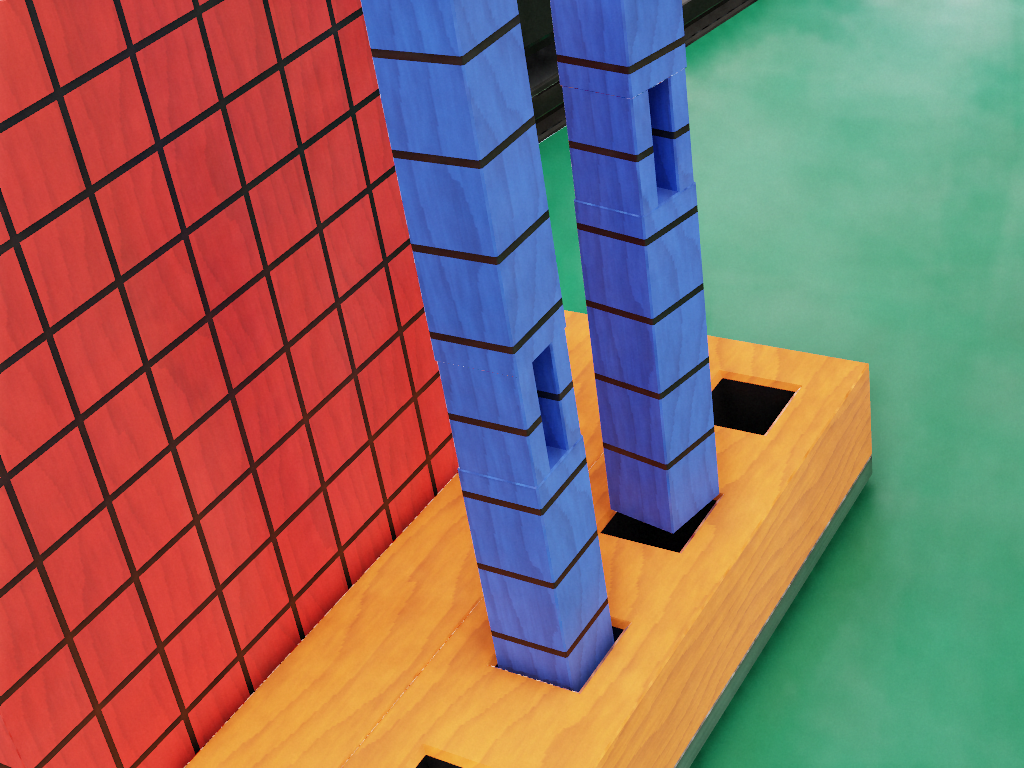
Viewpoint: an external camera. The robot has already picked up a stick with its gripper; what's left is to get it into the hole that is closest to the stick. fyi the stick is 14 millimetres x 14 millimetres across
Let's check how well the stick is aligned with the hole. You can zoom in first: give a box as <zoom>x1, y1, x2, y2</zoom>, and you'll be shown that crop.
<zoom>520, 220, 960, 660</zoom>
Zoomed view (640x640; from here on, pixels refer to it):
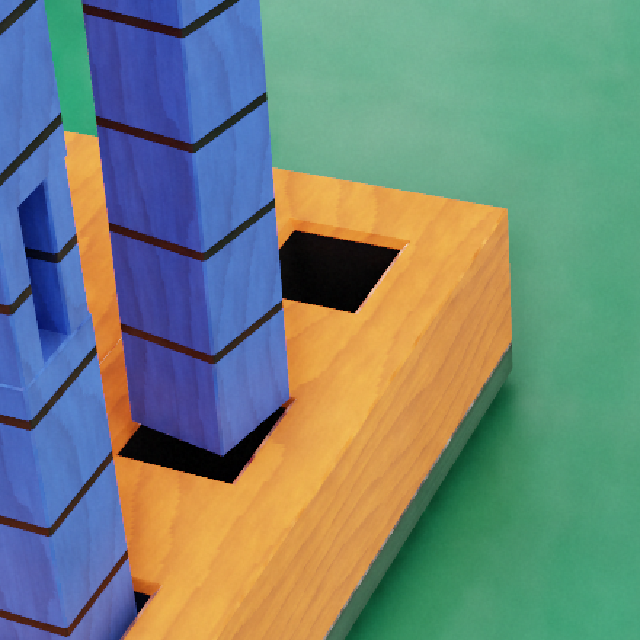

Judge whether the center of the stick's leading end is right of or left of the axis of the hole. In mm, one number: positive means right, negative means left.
1.4

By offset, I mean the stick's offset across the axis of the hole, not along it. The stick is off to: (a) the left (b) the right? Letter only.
b

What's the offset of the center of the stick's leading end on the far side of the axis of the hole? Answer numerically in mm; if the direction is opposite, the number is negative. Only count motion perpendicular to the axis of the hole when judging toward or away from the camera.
1.6

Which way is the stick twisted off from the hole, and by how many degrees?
Clockwise, 10°

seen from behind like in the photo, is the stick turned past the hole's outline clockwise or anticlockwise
clockwise

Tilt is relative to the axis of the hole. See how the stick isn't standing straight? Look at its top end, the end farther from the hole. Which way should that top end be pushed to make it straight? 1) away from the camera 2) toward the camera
2

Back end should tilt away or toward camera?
toward
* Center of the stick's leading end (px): x=210, y=410
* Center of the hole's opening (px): x=201, y=425
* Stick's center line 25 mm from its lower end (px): x=193, y=235
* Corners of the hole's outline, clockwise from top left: x=171, y=372, x=291, y=399, x=232, y=481, x=110, y=450
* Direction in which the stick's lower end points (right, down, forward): [0.13, 0.85, 0.51]
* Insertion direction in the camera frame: [0.15, 0.83, 0.54]
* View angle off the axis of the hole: 52°
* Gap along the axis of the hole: 0.9 mm
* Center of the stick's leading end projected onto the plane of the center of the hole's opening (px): x=211, y=416
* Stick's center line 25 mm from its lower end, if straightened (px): x=190, y=240
